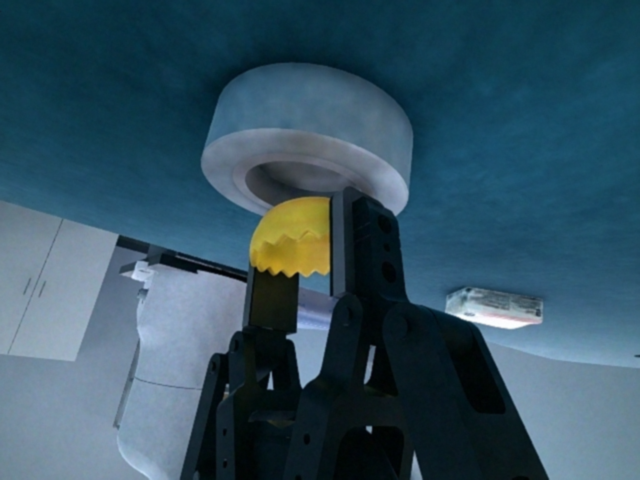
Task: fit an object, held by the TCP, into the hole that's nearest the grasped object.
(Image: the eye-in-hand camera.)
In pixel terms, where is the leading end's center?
(308, 212)
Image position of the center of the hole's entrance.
(304, 192)
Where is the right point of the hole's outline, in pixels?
(362, 203)
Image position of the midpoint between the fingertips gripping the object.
(312, 236)
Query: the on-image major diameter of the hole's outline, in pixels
120 px
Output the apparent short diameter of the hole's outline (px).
51 px
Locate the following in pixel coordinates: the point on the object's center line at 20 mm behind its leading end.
(312, 259)
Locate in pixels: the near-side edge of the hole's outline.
(308, 163)
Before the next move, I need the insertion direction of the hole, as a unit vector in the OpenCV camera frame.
[0.15, -0.94, 0.31]
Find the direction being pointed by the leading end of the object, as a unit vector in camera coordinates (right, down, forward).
[-0.09, -0.92, 0.37]
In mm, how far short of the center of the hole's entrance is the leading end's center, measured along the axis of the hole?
6 mm
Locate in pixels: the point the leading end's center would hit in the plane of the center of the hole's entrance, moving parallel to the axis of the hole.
(310, 199)
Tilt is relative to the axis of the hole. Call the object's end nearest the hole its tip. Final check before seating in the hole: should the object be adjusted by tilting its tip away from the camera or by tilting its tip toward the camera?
It should be adjusted by tilting its tip 5° toward the camera.
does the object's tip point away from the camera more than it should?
yes
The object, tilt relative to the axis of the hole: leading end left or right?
left
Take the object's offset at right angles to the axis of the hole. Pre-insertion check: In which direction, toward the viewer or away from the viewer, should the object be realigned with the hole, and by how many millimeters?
Toward the viewer, 6 mm
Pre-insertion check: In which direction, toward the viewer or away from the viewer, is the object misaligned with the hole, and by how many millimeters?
Away from the viewer, 6 mm
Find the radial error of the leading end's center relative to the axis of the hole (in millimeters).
6 mm
